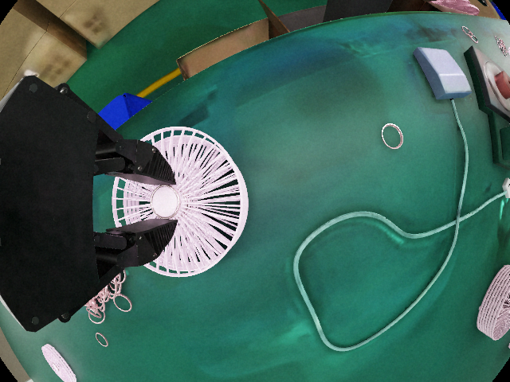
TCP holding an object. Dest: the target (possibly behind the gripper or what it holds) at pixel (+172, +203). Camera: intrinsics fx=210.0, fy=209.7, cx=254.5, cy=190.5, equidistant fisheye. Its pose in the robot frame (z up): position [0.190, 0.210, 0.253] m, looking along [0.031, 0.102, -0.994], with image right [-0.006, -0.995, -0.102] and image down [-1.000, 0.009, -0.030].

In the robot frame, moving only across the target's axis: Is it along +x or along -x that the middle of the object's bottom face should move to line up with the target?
-x
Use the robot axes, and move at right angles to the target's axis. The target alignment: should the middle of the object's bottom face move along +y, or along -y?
+y
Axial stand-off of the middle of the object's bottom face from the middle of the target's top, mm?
9.2 mm
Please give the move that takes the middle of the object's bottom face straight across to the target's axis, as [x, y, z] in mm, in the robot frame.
[-2.1, 2.4, 0.0]
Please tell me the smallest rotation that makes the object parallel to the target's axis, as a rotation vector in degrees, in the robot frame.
[0, -1, 0]
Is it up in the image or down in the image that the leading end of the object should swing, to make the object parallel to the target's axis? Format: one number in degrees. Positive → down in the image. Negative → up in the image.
-1
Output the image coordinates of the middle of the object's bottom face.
(170, 201)
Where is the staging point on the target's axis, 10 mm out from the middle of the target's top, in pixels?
(167, 204)
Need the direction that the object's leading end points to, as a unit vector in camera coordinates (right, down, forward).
[0.10, 0.04, 0.99]
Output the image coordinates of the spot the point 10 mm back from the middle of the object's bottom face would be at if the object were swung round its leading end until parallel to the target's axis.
(165, 202)
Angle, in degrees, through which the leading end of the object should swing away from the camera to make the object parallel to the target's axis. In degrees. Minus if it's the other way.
0
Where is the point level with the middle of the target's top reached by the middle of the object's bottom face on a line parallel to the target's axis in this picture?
(174, 201)
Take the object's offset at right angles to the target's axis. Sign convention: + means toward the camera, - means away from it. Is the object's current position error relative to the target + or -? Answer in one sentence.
The error is +.
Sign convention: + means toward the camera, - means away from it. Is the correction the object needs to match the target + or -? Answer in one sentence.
The correction is -.
